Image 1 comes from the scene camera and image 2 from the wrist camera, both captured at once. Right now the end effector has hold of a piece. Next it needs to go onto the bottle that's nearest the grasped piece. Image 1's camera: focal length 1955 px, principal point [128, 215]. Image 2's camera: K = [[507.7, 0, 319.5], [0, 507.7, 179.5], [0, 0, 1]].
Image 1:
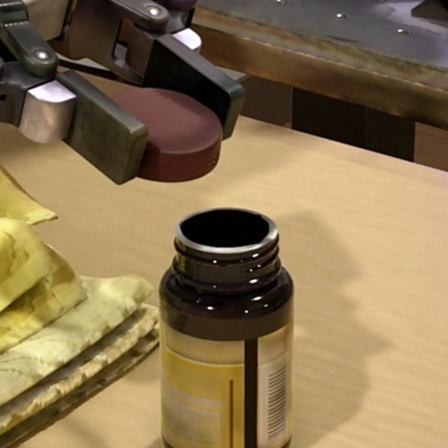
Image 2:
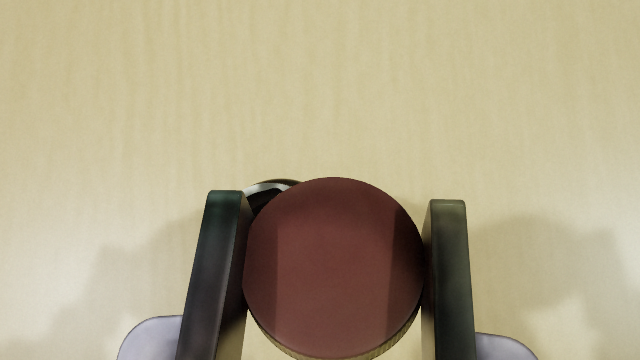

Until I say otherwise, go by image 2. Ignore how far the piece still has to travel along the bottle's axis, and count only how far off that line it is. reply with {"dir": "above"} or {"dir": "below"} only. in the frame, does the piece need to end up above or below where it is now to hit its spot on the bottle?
{"dir": "above"}
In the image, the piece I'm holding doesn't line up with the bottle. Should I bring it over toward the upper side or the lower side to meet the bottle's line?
upper
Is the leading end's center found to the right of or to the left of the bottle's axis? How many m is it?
right, 0.0223 m
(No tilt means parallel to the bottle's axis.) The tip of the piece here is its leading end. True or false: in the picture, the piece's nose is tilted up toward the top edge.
False
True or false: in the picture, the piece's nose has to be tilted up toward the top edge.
True
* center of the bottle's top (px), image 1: [226, 228]
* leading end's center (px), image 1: [157, 147]
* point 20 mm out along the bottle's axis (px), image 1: [226, 175]
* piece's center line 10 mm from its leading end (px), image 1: [161, 121]
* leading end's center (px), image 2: [333, 273]
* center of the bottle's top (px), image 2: [267, 238]
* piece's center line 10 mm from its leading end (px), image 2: [331, 261]
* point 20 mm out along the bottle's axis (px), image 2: [253, 231]
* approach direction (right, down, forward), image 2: [0.08, 0.20, 0.98]
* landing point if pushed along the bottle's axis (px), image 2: [340, 275]
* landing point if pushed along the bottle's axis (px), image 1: [158, 242]
